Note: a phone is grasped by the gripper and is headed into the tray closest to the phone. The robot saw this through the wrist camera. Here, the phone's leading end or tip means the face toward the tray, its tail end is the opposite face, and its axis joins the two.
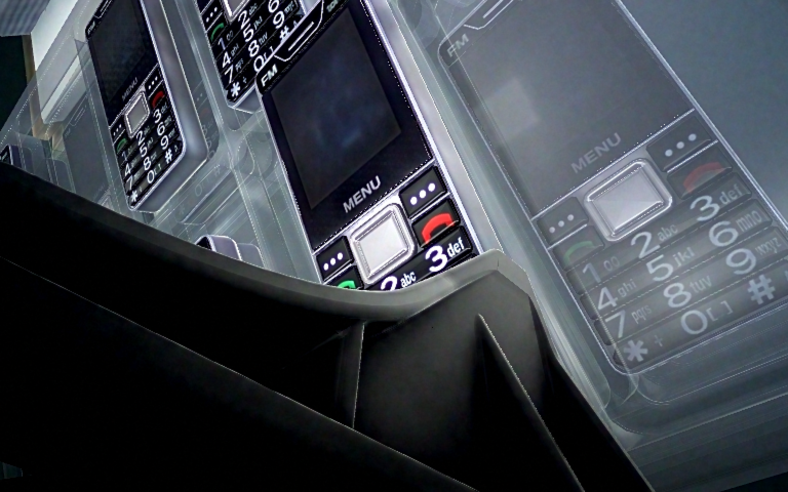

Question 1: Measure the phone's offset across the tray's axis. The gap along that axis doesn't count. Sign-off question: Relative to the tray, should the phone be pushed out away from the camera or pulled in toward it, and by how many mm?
Out away from the camera, 6.2 mm

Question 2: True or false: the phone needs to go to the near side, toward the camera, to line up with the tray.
False

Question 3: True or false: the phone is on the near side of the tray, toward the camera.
True

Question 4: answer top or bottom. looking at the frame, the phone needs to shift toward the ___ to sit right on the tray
bottom

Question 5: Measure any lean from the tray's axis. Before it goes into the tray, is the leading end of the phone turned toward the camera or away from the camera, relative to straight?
toward

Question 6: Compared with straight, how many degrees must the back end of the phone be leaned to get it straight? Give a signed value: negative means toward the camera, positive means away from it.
-2°
